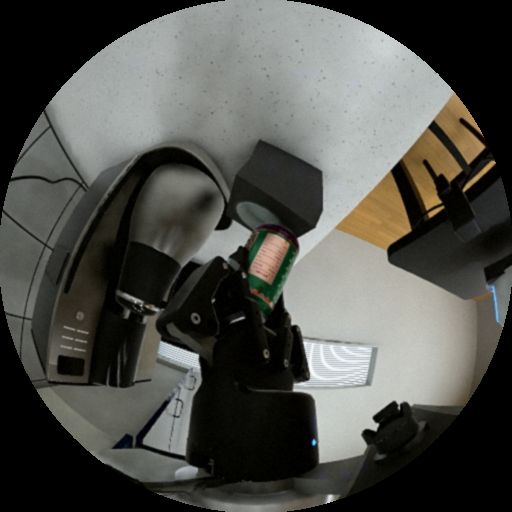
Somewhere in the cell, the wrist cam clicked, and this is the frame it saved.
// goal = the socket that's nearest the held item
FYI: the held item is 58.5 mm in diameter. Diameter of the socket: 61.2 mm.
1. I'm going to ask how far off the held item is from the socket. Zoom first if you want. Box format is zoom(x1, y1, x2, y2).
zoom(180, 160, 350, 330)
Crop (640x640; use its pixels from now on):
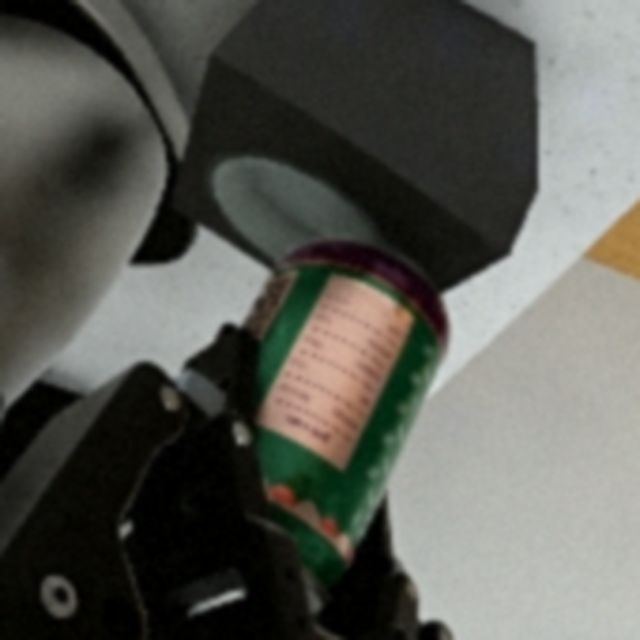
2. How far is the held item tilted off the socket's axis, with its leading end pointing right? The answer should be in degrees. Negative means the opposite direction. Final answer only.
-1
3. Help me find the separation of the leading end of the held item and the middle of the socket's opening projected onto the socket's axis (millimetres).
10.2 mm
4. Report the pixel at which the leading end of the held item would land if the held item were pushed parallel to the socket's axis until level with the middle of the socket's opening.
[380, 271]
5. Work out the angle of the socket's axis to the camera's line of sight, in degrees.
63°
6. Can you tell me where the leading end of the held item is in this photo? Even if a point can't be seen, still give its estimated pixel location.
[366, 297]
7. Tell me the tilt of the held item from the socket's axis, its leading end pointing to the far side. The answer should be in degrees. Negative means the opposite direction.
14
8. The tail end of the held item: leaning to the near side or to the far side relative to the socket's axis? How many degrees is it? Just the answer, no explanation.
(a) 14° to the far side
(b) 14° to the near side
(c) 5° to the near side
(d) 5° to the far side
b
